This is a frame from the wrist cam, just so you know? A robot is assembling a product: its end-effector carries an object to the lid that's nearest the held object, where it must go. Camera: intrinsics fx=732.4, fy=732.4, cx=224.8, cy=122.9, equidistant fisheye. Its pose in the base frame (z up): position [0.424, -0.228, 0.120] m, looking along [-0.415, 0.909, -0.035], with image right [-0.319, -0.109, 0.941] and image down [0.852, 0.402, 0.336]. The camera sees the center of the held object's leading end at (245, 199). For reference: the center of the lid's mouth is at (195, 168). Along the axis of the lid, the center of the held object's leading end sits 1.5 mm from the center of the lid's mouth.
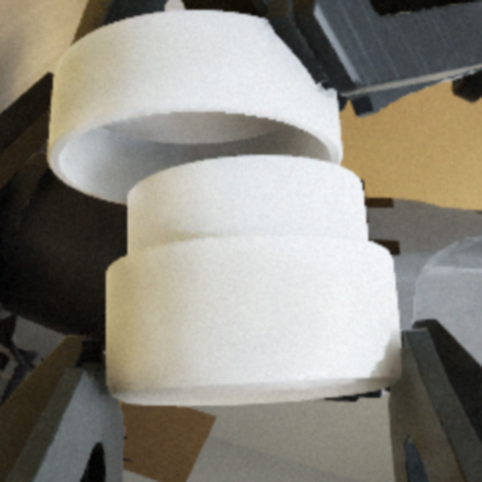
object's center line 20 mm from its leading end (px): (254, 362)
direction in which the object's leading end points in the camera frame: [-0.05, -0.91, 0.41]
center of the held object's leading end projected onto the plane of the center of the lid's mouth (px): (244, 187)
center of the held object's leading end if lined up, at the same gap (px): (195, 180)
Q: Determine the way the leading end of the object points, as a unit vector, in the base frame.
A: [-0.93, 0.01, -0.36]
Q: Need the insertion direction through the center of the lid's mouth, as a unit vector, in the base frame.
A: [-0.94, 0.00, -0.35]
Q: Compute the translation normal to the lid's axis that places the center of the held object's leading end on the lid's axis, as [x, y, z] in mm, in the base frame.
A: [2.3, -6.7, -6.2]
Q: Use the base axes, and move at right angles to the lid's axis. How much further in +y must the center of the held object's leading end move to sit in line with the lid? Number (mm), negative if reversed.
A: -6.7
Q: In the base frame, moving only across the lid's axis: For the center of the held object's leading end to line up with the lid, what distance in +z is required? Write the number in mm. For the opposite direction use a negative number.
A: -6.2
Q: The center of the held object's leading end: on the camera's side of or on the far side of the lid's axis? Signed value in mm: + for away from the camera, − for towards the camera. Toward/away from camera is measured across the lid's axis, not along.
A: 7.4
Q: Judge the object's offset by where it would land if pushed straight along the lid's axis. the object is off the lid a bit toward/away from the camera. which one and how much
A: away, 7.4 mm
